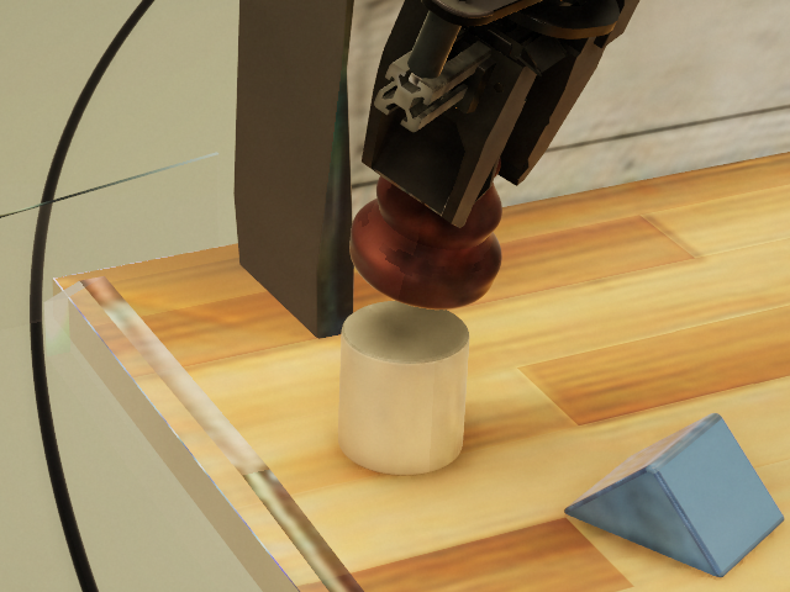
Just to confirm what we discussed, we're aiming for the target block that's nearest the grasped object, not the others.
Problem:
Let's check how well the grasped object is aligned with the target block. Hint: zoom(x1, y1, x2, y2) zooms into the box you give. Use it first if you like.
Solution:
zoom(260, 100, 550, 390)
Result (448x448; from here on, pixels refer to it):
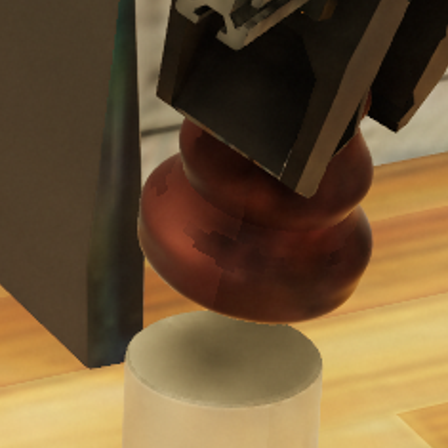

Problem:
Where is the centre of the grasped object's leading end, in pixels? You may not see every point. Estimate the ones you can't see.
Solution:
(243, 267)

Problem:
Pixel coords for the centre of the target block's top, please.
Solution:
(224, 354)

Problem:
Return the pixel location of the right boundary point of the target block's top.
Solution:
(324, 360)

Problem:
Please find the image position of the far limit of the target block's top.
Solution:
(227, 307)

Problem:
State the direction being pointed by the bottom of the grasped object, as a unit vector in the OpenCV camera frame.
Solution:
[-0.23, 0.79, 0.57]

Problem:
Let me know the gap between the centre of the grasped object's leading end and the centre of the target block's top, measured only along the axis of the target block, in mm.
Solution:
14.9

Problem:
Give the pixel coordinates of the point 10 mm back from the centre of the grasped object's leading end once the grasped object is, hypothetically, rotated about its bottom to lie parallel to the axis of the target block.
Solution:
(247, 204)

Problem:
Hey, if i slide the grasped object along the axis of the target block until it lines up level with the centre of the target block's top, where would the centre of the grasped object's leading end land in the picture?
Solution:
(239, 359)

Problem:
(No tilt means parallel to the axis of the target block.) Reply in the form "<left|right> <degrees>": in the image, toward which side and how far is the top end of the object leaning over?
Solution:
right 11

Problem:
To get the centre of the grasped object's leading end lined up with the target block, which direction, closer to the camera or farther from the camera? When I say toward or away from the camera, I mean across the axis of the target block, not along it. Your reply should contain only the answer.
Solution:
farther

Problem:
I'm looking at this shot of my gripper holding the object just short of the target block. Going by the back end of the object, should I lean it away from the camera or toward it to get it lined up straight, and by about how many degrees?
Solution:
Away from the camera, 7°
